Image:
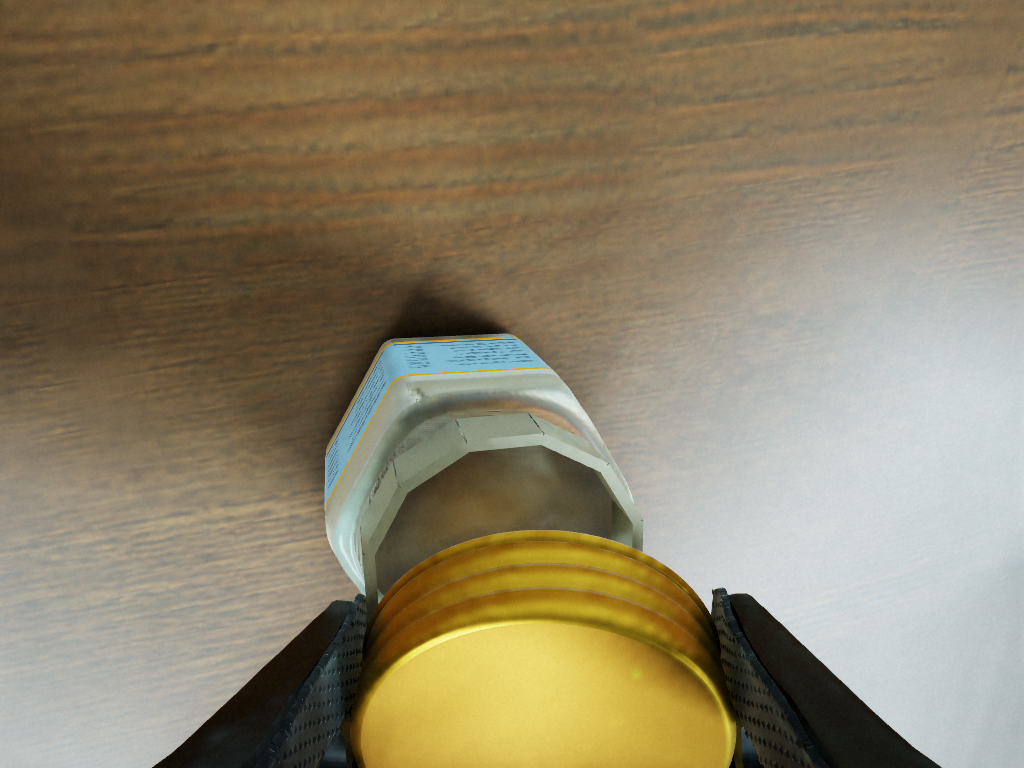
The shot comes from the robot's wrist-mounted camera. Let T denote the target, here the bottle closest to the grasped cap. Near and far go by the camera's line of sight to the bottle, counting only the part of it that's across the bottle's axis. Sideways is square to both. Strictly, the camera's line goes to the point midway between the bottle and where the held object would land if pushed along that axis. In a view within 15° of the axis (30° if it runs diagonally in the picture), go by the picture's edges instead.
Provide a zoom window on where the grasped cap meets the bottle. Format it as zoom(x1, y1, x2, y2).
zoom(250, 248, 770, 768)
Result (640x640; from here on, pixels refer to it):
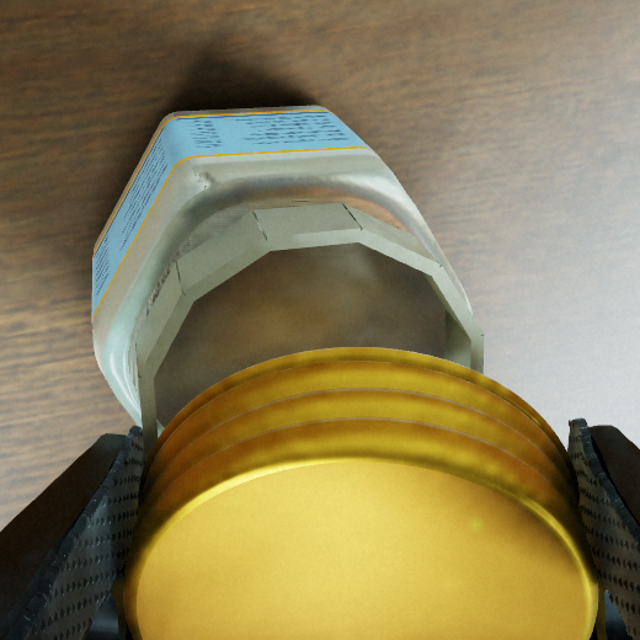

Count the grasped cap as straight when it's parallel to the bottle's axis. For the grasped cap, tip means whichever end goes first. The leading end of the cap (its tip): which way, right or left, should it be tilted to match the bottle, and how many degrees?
Left, 17°

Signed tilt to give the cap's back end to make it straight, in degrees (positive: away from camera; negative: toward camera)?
-8°

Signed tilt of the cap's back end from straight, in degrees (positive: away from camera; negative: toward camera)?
+8°

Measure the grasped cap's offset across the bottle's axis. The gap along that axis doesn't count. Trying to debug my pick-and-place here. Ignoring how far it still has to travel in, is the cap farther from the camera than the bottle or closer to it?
Farther

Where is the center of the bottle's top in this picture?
(318, 397)

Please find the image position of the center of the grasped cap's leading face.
(357, 514)

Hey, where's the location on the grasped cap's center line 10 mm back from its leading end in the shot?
(358, 607)

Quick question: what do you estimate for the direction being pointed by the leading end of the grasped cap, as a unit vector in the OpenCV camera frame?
[0.02, -0.49, 0.87]

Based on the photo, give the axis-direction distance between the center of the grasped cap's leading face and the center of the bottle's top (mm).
7 mm

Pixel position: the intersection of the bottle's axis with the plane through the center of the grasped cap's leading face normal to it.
(335, 436)

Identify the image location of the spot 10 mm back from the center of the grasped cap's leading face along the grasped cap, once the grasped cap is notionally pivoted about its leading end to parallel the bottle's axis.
(387, 584)

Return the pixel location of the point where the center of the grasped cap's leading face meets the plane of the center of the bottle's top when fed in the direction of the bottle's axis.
(339, 470)
